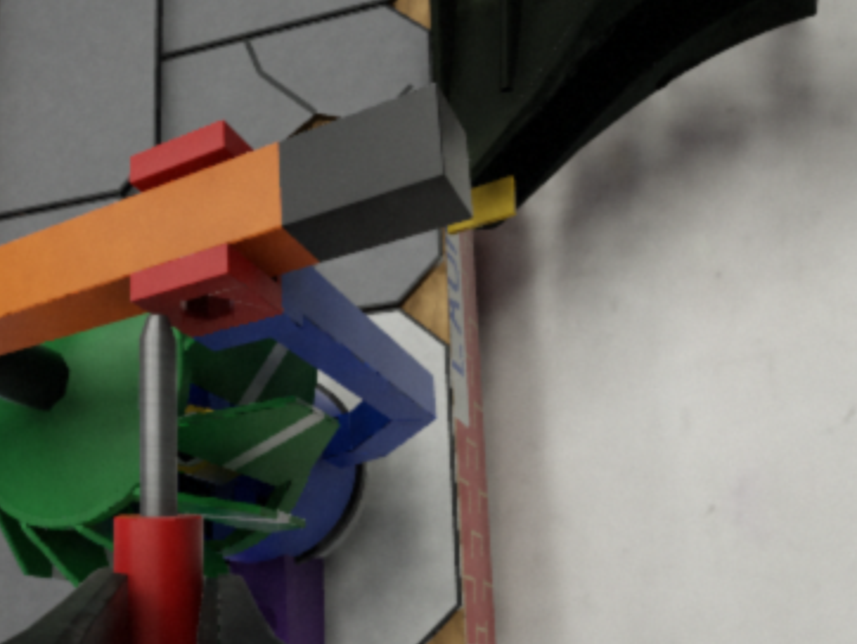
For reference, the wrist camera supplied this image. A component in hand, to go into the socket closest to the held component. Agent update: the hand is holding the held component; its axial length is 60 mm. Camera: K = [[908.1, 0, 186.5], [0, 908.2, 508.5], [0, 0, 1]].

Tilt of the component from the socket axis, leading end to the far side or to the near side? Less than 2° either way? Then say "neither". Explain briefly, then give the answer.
If it were straight, the component would be seen about 67° from end-on
It's seen about 80° from end-on
Its rear end leans 80 - 67 = 13° to the far side, so its leading end points to the near side
Answer: Near side
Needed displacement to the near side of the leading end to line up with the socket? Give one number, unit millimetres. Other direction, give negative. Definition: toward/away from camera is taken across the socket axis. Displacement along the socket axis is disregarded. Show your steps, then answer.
Leading end at [157, 315], socket at [207, 308]
Gap along the axis ≈ 1.5 mm
Pushed straight in, it lands at [157, 306]
Its miss has a component of 2.8 px to the near side
Scale that way ≈ 2.59 px/mm
Offset = 2.8 / 2.59 = 1.1 mm
Answer: -1.1
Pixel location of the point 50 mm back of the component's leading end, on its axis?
[159, 627]
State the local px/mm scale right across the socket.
6.2
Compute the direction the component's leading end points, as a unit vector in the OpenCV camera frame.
[-0.01, -1.00, -0.04]
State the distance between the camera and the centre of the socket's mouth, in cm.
15.0 cm
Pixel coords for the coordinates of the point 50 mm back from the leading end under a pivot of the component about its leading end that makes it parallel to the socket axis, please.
[161, 631]
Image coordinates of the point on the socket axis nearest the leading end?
[207, 316]
